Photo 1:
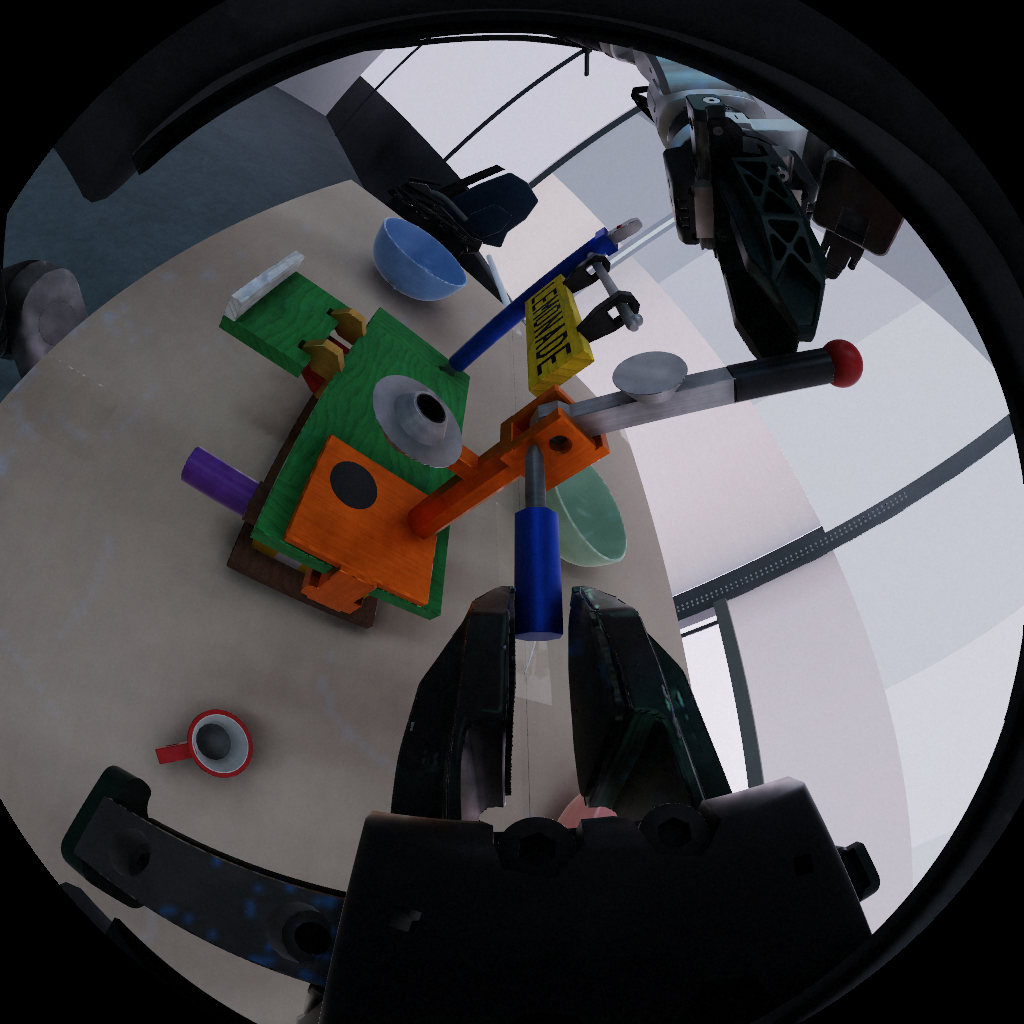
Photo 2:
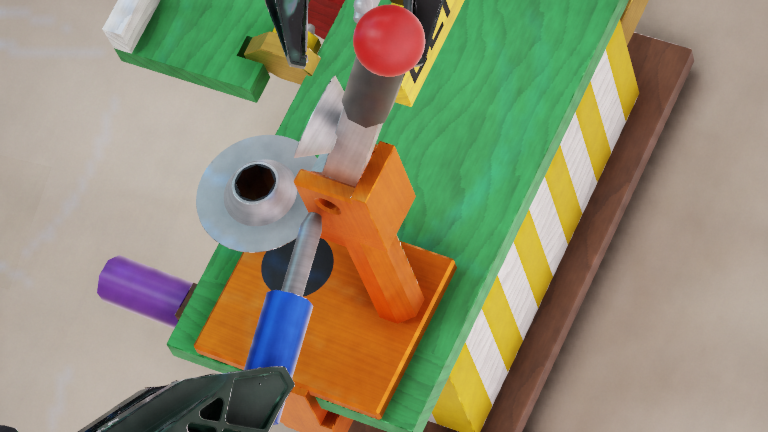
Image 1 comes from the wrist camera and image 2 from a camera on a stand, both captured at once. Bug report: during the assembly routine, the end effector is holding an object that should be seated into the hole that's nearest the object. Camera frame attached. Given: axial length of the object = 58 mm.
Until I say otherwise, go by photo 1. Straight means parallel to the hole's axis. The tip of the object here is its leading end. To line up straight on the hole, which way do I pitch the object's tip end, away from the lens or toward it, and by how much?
Away from the lens, 10.3°
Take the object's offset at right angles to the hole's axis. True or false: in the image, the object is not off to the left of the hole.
False
